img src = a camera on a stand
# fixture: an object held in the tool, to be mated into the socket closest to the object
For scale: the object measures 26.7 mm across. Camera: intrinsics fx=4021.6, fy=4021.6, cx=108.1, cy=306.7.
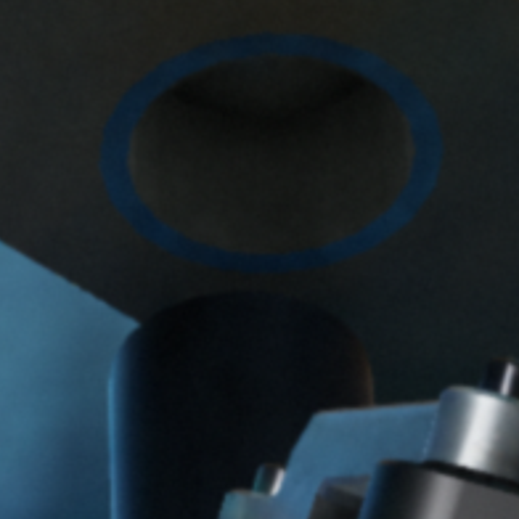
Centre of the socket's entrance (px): [271, 156]
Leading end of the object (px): [239, 379]
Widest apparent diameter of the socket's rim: 285 px
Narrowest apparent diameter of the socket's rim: 198 px
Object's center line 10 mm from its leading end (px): [243, 453]
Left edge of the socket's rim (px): [126, 163]
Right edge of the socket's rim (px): [415, 150]
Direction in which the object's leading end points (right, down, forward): [-0.02, -0.74, 0.68]
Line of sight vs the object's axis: 49°
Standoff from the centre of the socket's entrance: 15 mm
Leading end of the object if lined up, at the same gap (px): [276, 267]
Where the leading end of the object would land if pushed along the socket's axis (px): [235, 269]

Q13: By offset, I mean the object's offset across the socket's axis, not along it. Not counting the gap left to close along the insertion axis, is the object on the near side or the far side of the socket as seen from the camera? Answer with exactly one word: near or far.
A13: far

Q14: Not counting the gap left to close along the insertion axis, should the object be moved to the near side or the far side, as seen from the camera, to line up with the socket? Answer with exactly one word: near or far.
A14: near
